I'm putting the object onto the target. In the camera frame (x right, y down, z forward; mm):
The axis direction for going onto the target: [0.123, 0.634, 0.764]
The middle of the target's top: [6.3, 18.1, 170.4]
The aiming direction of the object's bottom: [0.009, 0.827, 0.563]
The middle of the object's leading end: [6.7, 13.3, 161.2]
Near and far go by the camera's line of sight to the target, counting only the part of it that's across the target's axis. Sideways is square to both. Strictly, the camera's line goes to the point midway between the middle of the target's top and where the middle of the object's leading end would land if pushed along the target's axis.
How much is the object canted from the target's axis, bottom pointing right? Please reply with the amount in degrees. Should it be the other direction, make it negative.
-7.9
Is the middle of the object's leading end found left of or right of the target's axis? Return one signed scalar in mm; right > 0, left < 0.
1
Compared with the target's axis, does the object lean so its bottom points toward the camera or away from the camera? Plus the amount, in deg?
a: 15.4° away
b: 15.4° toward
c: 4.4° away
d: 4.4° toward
b
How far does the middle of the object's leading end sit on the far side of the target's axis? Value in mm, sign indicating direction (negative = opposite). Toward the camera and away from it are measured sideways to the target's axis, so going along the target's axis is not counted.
-2
